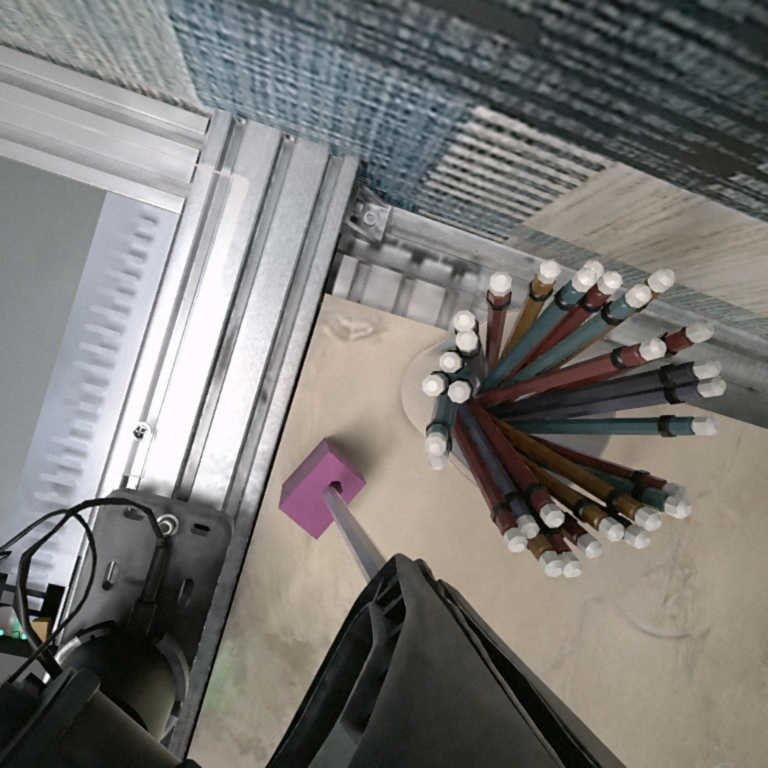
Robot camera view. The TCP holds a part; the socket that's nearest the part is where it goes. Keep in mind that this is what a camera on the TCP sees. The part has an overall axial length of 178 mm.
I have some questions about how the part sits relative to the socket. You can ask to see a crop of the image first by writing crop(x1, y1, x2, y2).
crop(280, 430, 380, 530)
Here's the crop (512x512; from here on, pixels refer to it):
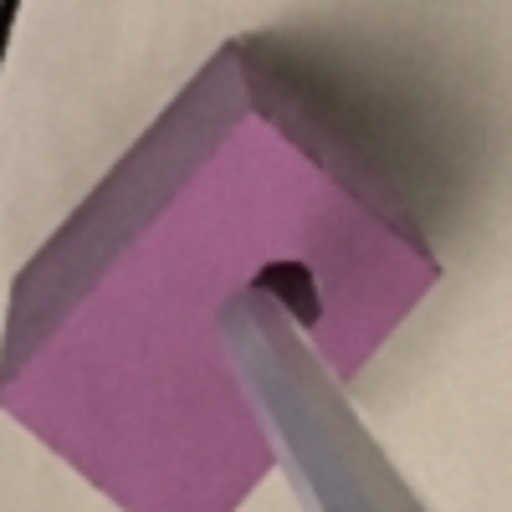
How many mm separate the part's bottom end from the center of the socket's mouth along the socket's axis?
Unclear when looking along the axis: about 3 to 33 mm. A look from the side would settle it.
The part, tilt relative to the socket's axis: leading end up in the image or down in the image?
down
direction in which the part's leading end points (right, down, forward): [-0.19, 0.05, 0.98]
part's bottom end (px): x=250, y=323
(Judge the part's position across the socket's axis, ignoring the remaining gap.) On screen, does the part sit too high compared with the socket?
Yes
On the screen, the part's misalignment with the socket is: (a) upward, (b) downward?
(a) upward
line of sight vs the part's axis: 9.5°
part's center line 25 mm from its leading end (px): x=276, y=364
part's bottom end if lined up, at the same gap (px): x=296, y=344
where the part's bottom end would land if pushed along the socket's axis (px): x=241, y=279
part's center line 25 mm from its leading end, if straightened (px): x=264, y=390
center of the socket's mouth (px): x=284, y=299
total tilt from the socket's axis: 5.3°
